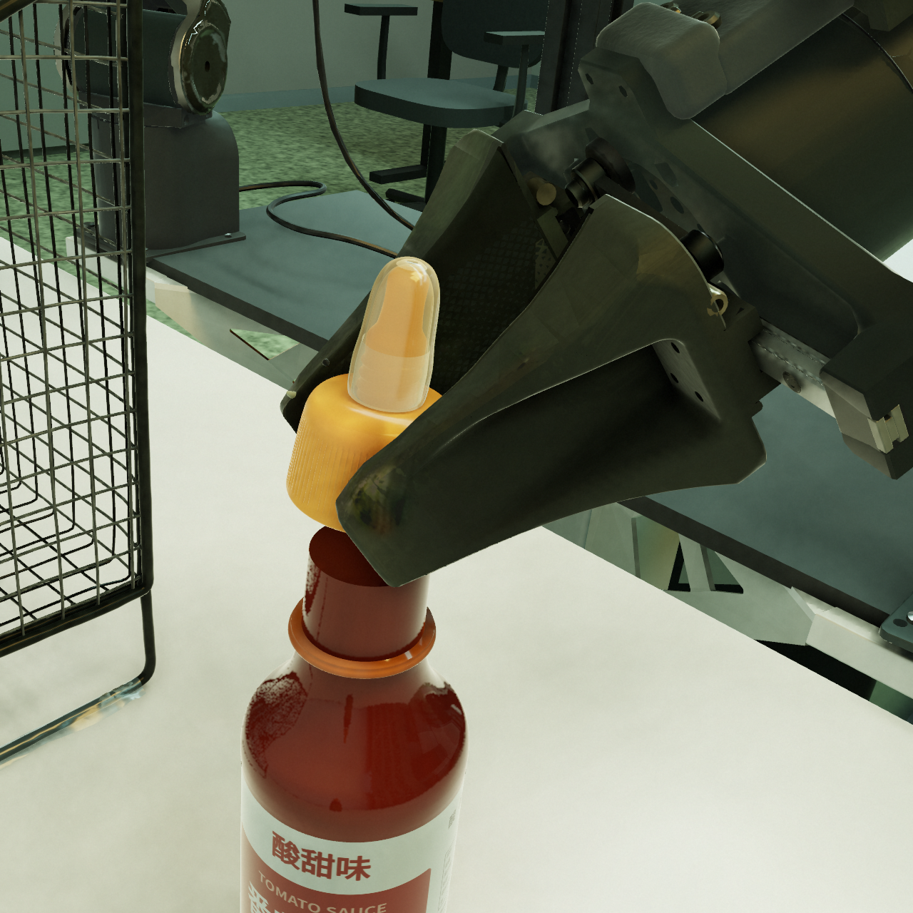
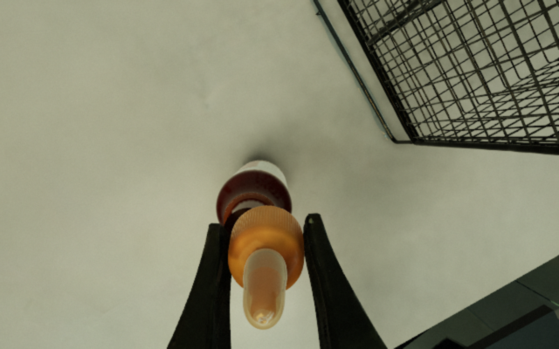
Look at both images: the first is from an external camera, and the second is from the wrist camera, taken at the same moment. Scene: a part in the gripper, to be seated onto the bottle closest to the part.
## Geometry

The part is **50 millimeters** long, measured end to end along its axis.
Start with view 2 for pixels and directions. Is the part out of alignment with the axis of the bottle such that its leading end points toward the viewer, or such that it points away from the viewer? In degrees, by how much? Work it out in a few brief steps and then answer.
Leading end at (267, 238)
30 mm back along its center line: (265, 278)
If it were straight, that would be at (265, 269)
The difference has a component of 9.3 px away from the viewer
At about 2.73 px/mm, that's 9.3 / 2.73 = 3.4 mm
Its rear end leans asin(3.4 / 30) = 7° that way, so its leading end points toward the viewer
Answer: Toward, 7°
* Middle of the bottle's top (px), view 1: (371, 549)
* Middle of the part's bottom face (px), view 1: (366, 495)
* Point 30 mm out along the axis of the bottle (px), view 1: (380, 414)
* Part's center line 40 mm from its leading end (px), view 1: (402, 310)
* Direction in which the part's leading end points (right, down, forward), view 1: [-0.21, 0.87, 0.44]
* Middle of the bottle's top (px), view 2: (248, 232)
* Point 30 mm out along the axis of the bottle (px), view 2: (241, 259)
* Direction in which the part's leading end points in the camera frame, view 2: [-0.02, -0.23, 0.97]
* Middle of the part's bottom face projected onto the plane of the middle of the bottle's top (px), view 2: (267, 233)
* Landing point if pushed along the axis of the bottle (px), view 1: (364, 524)
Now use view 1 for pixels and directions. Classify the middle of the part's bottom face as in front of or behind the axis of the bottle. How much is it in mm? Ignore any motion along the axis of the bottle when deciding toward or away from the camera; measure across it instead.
Behind, 8.9 mm
